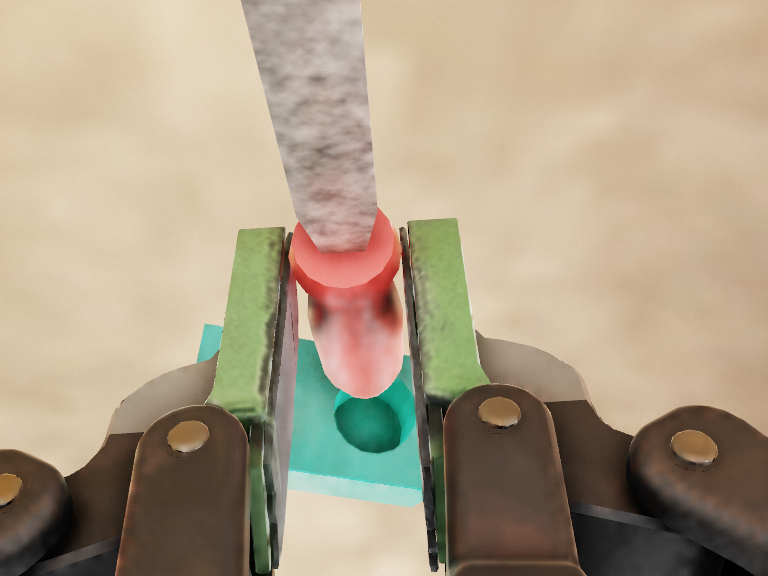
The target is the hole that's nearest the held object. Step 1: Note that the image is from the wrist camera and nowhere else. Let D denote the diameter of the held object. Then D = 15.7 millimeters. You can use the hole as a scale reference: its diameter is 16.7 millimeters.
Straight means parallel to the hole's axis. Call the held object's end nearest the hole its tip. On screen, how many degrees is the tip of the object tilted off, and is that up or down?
3°, down
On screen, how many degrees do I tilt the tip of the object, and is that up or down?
3°, up
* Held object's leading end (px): (364, 370)
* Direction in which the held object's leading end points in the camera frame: [0.03, 0.37, 0.93]
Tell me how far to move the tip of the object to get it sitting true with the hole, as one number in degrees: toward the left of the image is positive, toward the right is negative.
8°
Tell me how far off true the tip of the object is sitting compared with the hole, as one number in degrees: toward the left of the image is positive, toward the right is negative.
-8°
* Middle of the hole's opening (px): (375, 411)
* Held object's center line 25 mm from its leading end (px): (357, 330)
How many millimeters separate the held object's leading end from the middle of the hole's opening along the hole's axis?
Unclear from nearly end-on: about 0 to 10 mm. A side view would settle it.
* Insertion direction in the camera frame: [-0.10, 0.32, 0.94]
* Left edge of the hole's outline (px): (333, 410)
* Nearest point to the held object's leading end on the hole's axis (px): (376, 409)
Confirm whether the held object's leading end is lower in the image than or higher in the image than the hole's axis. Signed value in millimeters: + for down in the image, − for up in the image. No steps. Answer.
-8
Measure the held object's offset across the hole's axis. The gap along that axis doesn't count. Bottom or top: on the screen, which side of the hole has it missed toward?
top
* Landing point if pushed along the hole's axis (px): (363, 372)
